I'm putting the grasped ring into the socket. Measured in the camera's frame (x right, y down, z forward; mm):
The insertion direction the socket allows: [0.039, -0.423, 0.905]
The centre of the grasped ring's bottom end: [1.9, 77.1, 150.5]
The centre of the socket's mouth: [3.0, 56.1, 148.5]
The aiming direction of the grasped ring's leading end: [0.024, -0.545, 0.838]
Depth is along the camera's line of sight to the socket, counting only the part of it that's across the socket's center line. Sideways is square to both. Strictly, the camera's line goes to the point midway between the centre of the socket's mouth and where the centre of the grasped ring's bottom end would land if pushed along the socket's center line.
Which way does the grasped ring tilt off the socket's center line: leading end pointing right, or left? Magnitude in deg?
Left, 1°
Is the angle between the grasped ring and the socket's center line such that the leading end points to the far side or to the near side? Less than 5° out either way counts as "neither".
Near side
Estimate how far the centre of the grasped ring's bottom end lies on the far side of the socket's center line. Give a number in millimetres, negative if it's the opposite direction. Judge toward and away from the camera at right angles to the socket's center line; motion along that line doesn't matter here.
19.8
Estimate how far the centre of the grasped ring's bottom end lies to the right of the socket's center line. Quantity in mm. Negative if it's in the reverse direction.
-0.5
